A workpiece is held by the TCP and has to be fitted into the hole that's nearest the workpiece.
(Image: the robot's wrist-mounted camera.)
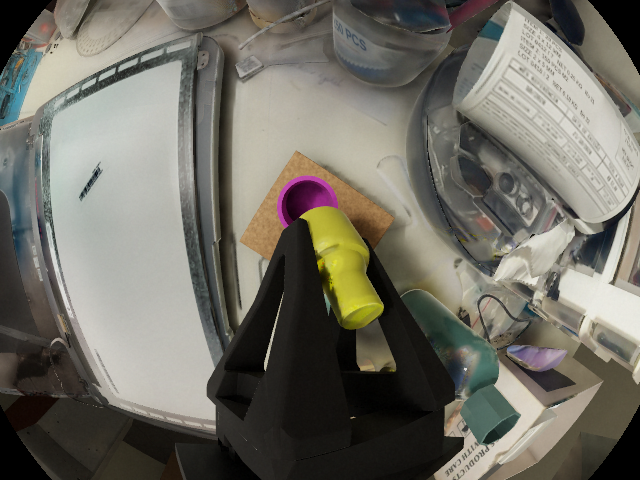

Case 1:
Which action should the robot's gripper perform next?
Tilt the workpiece's tail end 14° to the left and 26° toward the top of the picture, pivoting on its leading end. Move the workpiece 6 mm to the left and 10 mm toward the top of the picture. Then push it straight in.
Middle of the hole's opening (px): (307, 207)
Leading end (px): (319, 232)
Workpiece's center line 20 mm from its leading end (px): (333, 261)
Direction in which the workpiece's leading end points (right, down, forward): [-0.29, -0.59, 0.76]
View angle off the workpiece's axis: 39°
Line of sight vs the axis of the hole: 3°
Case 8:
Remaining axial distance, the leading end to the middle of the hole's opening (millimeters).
Can't tell exactly when looking along the axis: about 14 to 29 mm. A look from the side would settle it.
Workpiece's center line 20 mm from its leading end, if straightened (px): (322, 241)
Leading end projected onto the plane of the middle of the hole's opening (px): (317, 225)
